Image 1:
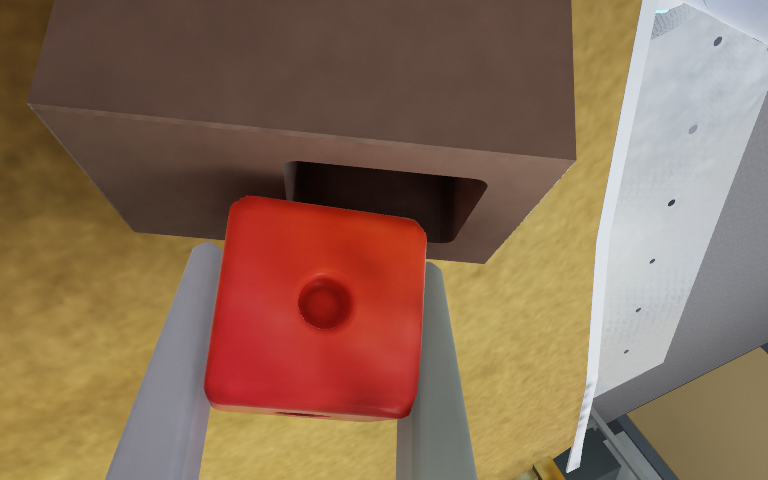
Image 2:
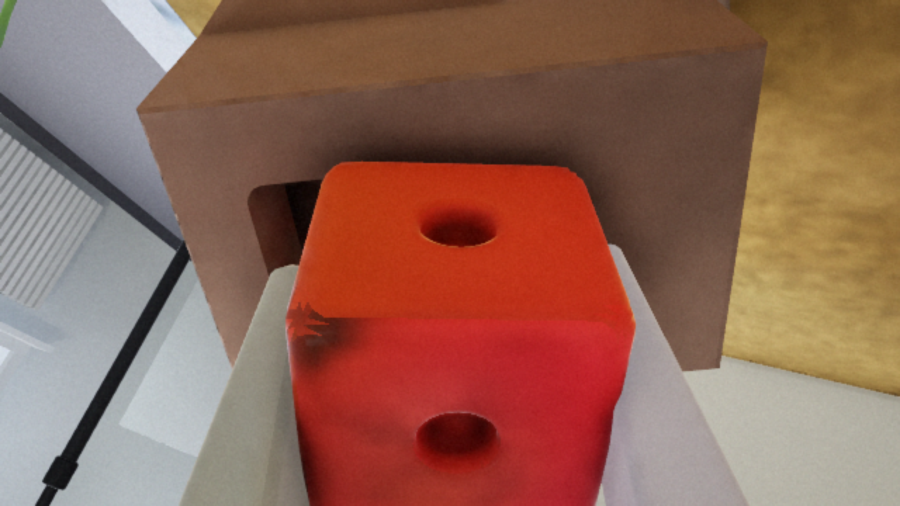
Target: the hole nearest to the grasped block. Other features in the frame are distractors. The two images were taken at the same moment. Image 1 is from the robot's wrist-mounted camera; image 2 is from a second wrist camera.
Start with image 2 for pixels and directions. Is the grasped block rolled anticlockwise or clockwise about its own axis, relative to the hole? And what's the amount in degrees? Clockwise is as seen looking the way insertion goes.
7.9° clockwise
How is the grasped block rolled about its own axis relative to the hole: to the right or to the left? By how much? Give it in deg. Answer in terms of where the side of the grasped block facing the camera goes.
7.9° right
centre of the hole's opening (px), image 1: [378, 207]
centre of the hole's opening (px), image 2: [383, 275]
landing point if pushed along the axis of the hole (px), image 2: [449, 246]
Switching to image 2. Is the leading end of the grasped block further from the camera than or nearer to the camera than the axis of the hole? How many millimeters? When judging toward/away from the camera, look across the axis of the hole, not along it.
6 mm nearer
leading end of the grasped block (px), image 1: [320, 231]
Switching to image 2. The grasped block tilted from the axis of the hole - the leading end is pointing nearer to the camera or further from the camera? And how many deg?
0.7° further
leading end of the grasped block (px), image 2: [450, 263]
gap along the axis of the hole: 4 mm
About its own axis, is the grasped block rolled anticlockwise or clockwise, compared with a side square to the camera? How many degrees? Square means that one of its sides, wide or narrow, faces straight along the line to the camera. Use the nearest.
3.8° clockwise
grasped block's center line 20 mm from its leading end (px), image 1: [310, 336]
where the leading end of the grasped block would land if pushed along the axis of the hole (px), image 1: [323, 210]
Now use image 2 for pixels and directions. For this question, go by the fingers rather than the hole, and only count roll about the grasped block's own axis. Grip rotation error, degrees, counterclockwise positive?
-6.5°
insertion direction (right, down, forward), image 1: [0.07, -0.95, 0.32]
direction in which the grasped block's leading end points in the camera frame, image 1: [0.07, -0.95, 0.31]
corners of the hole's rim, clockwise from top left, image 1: [281, 159], [491, 180], [451, 244], [290, 229]
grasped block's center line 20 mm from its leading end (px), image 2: [453, 356]
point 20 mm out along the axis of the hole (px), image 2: [375, 366]
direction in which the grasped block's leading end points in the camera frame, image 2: [-0.02, -0.55, 0.84]
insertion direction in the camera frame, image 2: [-0.02, -0.56, 0.83]
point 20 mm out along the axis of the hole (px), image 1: [370, 312]
